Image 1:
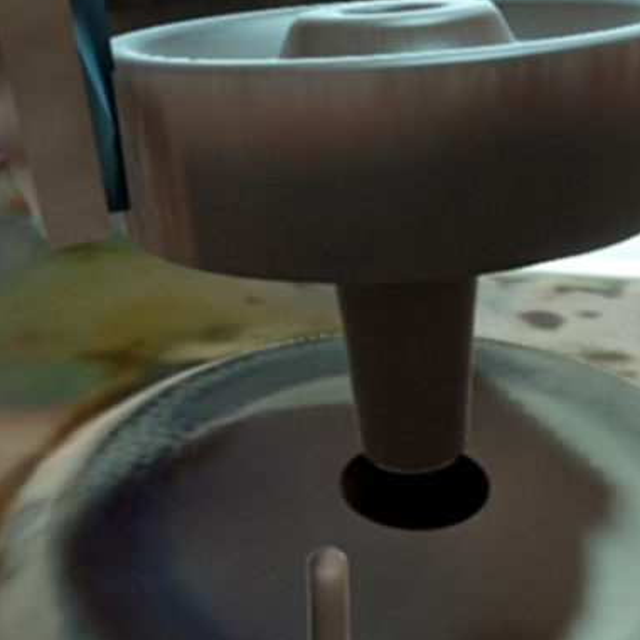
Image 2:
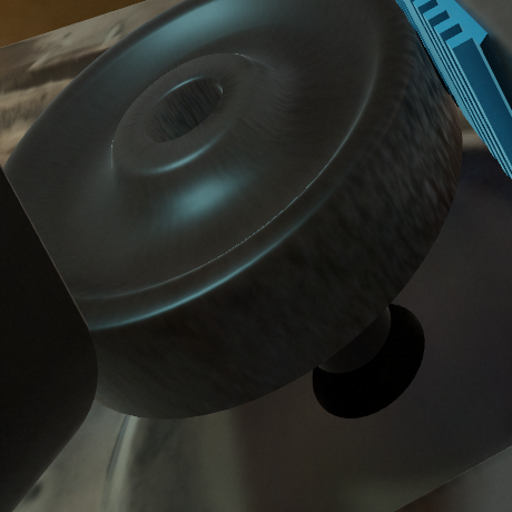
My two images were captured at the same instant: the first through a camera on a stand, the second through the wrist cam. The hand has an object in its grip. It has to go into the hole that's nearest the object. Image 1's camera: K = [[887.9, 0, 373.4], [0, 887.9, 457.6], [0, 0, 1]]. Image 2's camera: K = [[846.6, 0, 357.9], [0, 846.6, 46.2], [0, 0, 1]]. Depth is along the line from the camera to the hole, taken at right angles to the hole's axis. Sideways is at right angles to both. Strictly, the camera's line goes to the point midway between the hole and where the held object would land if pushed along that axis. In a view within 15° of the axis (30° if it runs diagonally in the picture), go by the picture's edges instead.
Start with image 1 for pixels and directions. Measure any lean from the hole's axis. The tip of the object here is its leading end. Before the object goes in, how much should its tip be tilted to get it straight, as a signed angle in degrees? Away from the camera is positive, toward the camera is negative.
+3°
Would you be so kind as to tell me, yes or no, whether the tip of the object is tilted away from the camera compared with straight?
No
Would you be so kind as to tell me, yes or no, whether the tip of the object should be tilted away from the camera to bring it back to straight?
Yes
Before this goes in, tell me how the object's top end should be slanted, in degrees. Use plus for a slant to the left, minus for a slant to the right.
-4°
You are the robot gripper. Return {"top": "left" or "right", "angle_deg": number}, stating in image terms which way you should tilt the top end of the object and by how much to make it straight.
{"top": "right", "angle_deg": 4}
